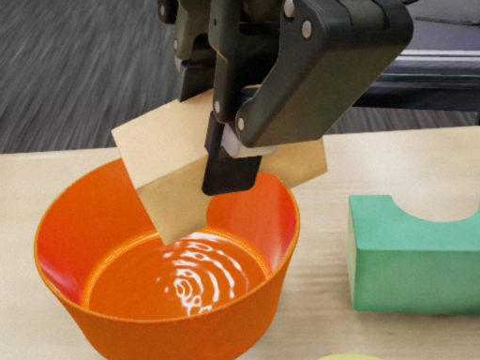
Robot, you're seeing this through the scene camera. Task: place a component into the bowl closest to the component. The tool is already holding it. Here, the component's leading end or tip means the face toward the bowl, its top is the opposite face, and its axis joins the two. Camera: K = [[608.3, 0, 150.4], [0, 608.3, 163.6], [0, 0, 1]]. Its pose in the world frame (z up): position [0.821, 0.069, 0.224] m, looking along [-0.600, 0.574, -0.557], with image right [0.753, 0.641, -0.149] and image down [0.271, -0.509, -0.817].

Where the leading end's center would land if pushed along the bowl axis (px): (232, 204)
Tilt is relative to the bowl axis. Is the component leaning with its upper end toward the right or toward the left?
Its upper end is leaning toward the left.
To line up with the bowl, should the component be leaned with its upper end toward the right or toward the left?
Its upper end should be leaned toward the right.
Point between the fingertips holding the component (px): (210, 162)
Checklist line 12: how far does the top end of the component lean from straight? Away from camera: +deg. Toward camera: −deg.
-12°
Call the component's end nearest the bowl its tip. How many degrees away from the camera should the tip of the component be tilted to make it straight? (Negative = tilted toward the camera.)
-12°
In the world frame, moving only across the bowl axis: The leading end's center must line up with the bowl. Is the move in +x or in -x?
-x
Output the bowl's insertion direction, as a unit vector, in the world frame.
[0.00, 0.00, -1.00]
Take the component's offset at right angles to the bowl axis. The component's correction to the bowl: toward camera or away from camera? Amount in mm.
Toward camera, 4.7 mm.
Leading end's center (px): (229, 180)
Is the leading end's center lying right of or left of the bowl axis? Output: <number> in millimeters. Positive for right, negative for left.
31.4
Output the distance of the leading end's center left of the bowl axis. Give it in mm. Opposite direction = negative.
-31.4
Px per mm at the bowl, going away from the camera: 1.4
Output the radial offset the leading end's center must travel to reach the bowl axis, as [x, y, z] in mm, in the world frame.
[-20.3, -24.4, 0.0]
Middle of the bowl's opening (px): (164, 219)
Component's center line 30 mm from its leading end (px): (214, 133)
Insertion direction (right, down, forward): [0.15, 0.82, 0.56]
